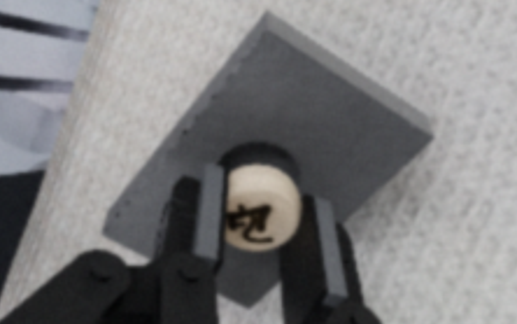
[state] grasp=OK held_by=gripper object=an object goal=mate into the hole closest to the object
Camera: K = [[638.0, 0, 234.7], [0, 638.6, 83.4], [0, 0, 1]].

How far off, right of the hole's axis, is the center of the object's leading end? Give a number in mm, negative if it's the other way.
-0.4

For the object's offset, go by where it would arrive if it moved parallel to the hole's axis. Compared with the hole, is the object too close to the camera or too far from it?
Too close

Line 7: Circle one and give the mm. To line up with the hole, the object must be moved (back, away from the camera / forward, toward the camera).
Back, away from the camera, 2.6 mm

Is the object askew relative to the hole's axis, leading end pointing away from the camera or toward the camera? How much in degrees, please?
Away, 1 degree

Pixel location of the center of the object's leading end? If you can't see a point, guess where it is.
(256, 195)

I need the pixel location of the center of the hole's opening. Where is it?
(257, 176)

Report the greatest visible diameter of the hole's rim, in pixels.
85 px

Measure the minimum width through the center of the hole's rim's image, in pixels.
66 px

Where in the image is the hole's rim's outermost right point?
(300, 177)

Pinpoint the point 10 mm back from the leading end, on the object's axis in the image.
(256, 218)

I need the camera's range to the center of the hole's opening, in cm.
19.8 cm

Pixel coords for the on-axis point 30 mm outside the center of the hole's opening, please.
(256, 248)

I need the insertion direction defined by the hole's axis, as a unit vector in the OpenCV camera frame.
[0.04, -0.52, 0.86]

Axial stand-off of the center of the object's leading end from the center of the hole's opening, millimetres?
11.5 mm

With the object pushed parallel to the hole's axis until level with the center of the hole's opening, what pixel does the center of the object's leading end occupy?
(256, 170)
